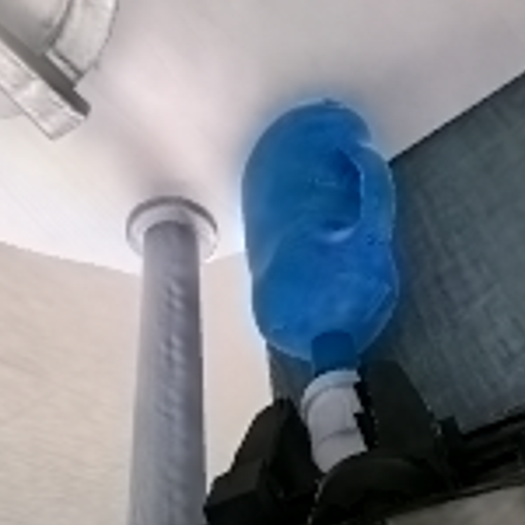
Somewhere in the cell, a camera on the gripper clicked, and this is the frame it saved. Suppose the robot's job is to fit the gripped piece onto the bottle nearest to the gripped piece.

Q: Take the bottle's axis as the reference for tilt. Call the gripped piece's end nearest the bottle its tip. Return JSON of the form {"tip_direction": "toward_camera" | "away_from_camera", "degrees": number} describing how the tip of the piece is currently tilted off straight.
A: {"tip_direction": "away_from_camera", "degrees": 18}

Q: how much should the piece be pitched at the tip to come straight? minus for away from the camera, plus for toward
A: +18°

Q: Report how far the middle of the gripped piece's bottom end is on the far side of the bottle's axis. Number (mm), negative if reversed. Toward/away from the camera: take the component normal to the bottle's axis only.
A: 2.6

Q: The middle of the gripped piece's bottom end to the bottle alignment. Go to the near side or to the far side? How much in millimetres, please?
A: 2.6 mm to the near side

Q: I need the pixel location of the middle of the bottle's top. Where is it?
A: (338, 375)

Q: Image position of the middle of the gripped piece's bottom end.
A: (343, 400)

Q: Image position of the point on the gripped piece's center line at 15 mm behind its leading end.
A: (346, 434)

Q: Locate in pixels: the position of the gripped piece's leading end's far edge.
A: (348, 430)

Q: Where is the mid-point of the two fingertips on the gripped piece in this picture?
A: (341, 407)

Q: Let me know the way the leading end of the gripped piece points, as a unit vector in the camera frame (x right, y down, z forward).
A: [-0.06, -0.56, 0.83]

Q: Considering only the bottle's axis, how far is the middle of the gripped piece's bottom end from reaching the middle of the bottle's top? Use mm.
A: 8.0 mm

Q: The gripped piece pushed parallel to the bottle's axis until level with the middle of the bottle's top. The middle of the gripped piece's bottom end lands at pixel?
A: (339, 380)
